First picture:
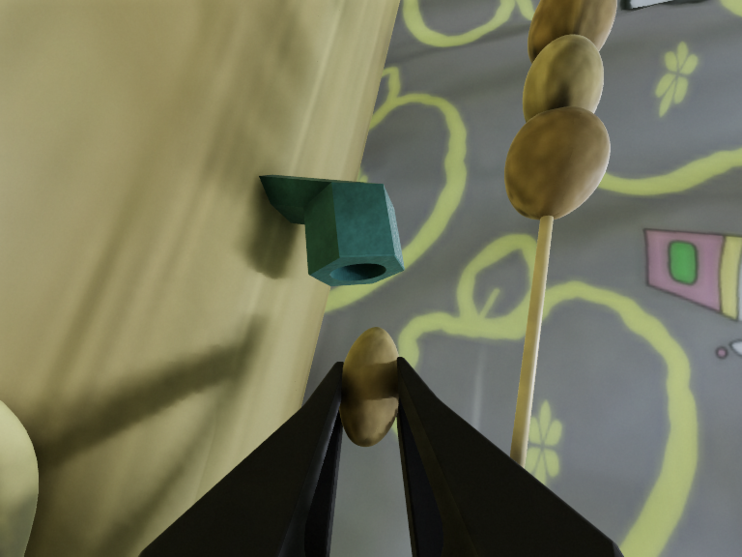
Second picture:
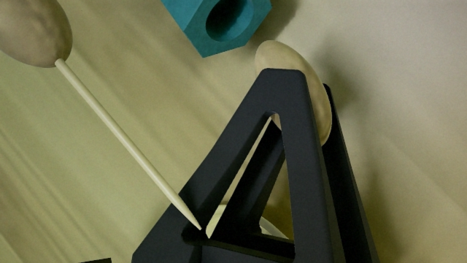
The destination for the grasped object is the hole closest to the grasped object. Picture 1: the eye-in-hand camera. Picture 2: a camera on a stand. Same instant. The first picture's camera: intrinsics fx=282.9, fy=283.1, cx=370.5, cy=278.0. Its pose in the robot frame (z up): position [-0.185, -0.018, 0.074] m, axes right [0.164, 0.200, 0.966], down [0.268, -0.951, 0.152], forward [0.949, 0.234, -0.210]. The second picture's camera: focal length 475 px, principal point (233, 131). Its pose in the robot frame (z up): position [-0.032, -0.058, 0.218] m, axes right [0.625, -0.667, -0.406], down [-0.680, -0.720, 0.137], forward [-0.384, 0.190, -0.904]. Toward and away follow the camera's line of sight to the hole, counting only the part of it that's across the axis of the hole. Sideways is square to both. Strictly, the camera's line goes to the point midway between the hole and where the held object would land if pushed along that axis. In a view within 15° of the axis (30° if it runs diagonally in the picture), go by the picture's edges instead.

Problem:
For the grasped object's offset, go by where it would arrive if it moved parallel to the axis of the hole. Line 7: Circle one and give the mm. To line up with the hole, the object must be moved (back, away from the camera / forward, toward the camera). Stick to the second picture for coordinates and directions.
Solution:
Back, away from the camera, 5 mm
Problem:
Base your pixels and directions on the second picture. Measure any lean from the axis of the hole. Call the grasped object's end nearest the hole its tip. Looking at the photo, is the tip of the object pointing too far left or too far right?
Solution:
It's pointing too far right.
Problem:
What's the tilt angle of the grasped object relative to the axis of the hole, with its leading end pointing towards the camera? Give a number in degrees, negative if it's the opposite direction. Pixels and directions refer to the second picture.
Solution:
15.6
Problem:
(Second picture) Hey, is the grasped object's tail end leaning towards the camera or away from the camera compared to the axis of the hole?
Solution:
away
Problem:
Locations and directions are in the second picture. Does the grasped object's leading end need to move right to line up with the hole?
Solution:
no
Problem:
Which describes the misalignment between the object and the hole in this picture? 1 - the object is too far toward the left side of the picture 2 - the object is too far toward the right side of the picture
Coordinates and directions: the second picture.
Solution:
2
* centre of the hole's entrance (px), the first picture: (358, 272)
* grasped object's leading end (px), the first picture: (377, 327)
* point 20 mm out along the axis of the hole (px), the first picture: (364, 320)
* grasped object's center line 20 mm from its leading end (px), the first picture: (371, 378)
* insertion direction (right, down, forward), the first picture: [-0.13, -0.95, 0.29]
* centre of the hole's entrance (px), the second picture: (229, 18)
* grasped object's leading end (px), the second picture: (264, 42)
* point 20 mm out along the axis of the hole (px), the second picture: (256, 51)
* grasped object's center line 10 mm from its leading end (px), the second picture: (276, 66)
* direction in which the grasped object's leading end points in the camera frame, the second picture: [-0.44, -0.88, 0.20]
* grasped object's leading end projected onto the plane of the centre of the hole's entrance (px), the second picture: (232, 4)
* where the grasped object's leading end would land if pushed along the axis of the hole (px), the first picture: (370, 274)
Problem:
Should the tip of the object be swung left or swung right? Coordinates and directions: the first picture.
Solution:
It should be swung left.
